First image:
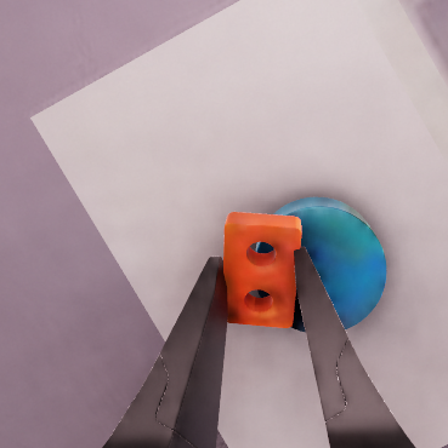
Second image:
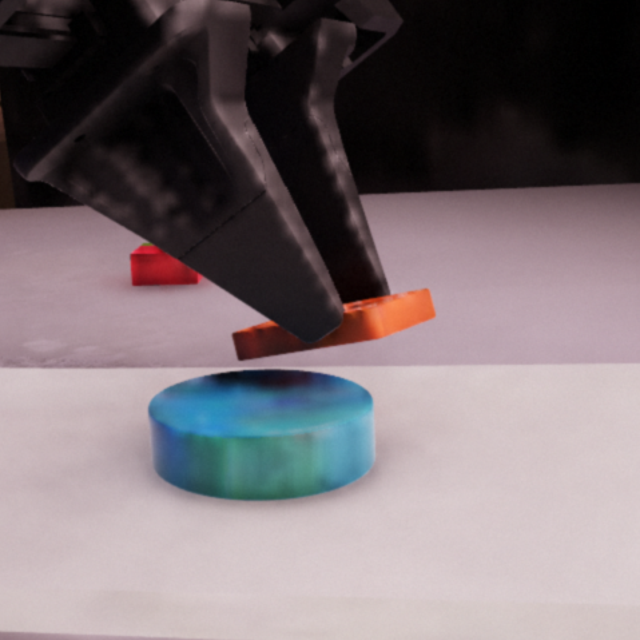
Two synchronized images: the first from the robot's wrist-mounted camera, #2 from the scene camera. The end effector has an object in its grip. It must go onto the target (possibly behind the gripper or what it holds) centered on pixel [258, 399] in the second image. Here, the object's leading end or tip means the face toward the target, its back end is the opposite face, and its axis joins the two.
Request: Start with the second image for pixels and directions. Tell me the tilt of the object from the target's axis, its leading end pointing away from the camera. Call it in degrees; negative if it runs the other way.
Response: -9
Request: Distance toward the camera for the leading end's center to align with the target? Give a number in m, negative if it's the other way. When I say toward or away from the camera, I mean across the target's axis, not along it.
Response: 0.0148
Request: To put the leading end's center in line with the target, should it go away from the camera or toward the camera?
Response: toward
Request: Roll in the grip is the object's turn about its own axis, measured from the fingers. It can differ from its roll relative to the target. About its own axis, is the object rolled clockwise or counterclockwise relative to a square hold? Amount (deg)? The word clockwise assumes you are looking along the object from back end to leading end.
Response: clockwise, 13°
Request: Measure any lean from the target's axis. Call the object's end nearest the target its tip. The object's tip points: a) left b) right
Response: b
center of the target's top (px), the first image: [320, 271]
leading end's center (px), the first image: [261, 264]
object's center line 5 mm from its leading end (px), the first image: [260, 274]
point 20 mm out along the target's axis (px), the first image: [326, 300]
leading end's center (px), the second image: [334, 339]
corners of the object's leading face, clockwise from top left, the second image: [233, 362], [296, 340], [441, 316], [381, 339]
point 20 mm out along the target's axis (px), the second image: [254, 314]
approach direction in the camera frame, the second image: [0.07, 0.99, 0.16]
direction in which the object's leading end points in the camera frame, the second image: [0.24, 0.97, -0.04]
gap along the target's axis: 0.0097 m
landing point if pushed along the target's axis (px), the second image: [336, 378]
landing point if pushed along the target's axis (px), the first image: [262, 253]
